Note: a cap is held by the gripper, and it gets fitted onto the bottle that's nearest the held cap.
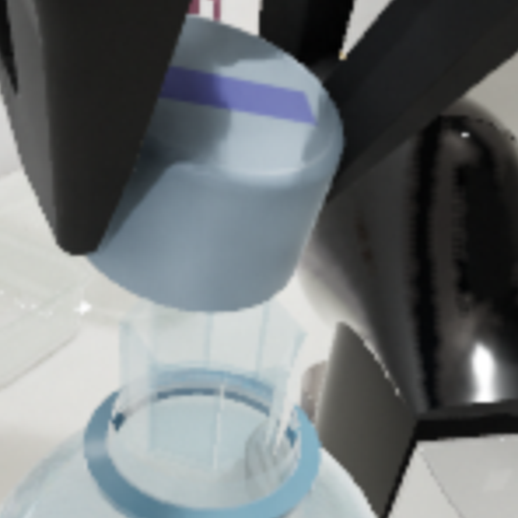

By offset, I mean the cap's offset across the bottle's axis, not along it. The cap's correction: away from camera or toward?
Toward the camera.

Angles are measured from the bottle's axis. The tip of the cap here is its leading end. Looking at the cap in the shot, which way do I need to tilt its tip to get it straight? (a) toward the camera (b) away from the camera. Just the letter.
a

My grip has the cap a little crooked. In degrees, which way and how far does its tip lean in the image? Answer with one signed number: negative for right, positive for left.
9°

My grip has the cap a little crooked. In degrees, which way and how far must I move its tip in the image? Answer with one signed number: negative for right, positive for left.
-9°
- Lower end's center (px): (187, 222)
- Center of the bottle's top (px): (216, 327)
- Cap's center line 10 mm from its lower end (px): (204, 151)
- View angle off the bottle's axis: 56 degrees
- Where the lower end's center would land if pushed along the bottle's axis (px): (184, 287)
